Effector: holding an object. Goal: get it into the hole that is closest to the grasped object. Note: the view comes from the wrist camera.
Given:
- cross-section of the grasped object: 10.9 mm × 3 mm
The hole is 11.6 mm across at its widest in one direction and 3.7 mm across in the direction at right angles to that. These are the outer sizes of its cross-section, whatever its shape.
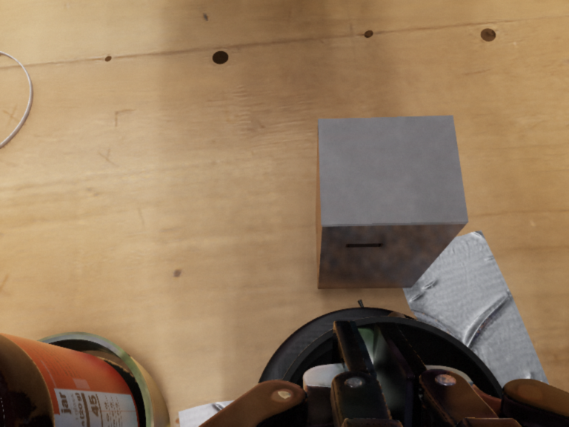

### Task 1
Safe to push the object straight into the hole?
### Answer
No. Tilt the object's rear end 8° closer to the camera, pivoting on its leading end. Roll it 3° counterclockwise, as seen from its rear end. Move the object 3 mm right and 5 mm closer to the camera. Then push it straight in.

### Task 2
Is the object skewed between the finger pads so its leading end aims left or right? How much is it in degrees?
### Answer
Can't tell exactly from this view: probably between 12° left and 26° right. I'd look again from closer, or from another side.

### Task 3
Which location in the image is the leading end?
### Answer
(360, 327)

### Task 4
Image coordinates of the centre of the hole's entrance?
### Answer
(364, 245)

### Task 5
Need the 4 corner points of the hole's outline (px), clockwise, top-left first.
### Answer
(348, 244), (381, 243), (380, 246), (347, 247)

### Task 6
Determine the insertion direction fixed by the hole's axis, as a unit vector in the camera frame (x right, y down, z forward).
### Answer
[0.00, -0.93, 0.36]

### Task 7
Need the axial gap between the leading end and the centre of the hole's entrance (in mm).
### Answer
28 mm

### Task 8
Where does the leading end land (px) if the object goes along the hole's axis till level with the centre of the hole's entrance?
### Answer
(356, 249)
